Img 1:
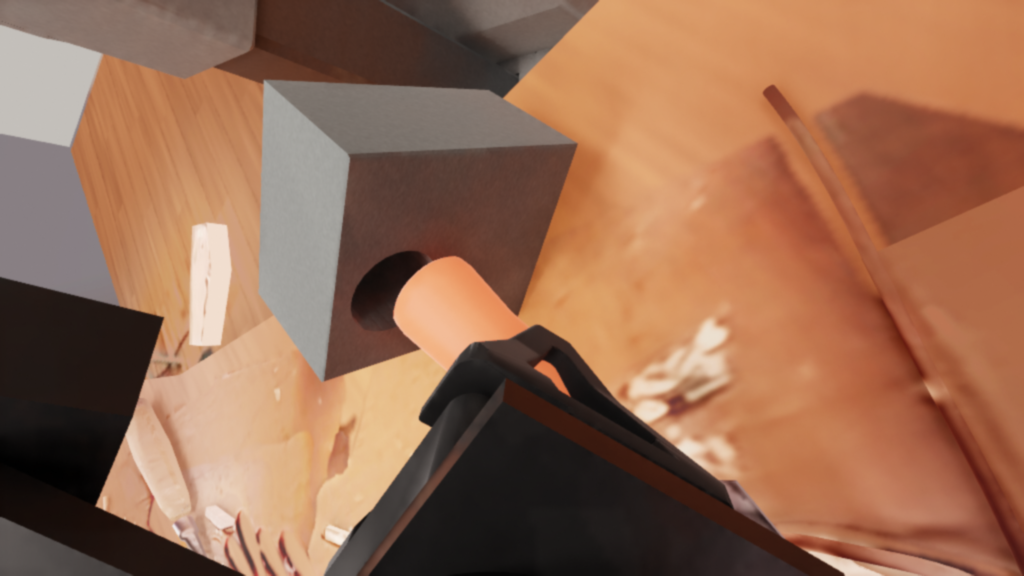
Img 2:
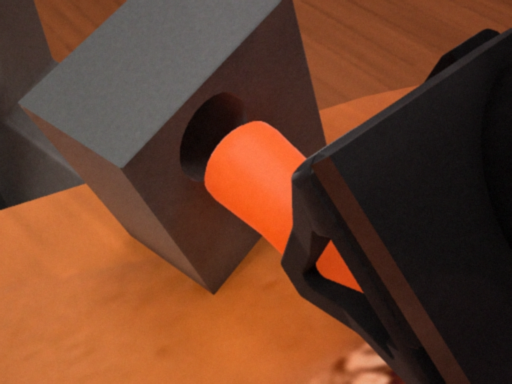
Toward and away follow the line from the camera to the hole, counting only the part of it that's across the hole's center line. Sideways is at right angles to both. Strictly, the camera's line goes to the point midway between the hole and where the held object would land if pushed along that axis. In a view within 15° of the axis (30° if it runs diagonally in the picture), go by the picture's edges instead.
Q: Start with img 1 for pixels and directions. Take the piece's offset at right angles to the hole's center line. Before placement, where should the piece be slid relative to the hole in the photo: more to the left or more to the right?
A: It should be slid more to the left.

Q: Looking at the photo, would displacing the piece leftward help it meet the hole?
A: Yes

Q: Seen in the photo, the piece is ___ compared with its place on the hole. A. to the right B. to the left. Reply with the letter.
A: A

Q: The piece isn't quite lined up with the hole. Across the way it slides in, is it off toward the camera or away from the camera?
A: away

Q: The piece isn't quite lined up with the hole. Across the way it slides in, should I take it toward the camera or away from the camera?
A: toward

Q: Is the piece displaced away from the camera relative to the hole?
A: Yes

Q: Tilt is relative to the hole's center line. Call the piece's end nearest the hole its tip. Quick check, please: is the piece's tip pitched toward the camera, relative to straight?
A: Yes
